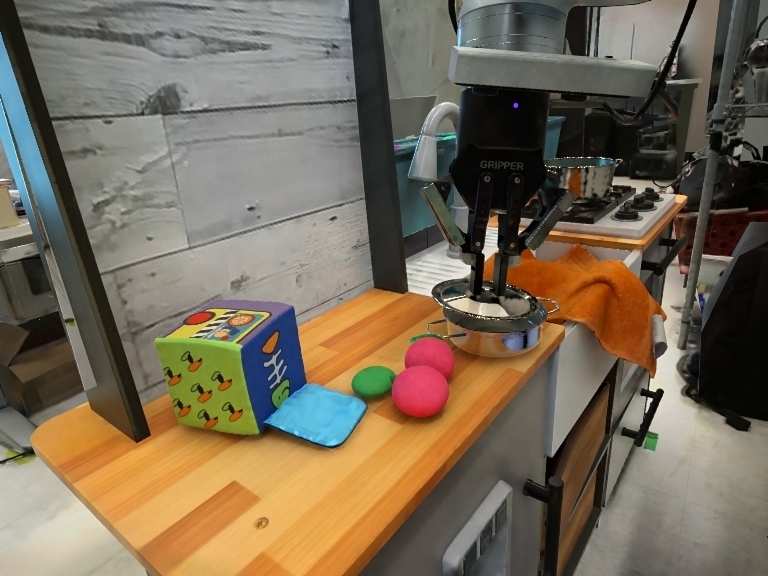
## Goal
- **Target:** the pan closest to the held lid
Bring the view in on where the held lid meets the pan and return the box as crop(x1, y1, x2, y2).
crop(400, 180, 620, 400)
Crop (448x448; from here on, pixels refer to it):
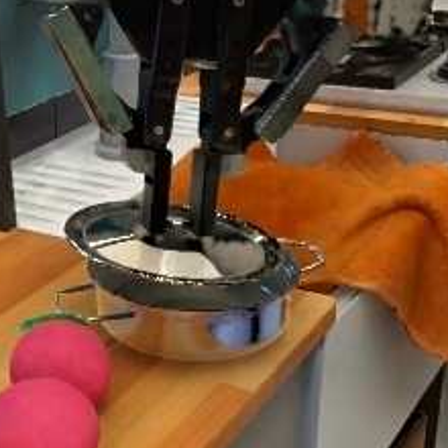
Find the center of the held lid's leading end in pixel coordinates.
[171, 243]
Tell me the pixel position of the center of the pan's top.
[191, 264]
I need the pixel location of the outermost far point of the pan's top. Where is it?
[191, 225]
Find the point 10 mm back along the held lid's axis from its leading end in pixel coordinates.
[174, 222]
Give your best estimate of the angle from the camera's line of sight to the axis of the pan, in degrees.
66.1°
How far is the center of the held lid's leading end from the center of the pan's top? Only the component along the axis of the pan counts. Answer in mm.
17.9 mm
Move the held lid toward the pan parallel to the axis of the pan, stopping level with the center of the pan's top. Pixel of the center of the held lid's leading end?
[171, 278]
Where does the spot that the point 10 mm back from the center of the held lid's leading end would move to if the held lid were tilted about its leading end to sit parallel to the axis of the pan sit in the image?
[171, 222]
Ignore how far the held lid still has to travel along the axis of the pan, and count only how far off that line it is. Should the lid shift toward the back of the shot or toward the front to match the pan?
Toward the back
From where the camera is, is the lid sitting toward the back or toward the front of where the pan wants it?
front
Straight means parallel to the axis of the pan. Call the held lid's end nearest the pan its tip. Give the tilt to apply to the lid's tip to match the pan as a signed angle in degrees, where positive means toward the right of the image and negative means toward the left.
+7.1°
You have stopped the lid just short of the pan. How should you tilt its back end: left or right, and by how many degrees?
Left, 7.1°
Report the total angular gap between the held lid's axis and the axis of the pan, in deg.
7.2°
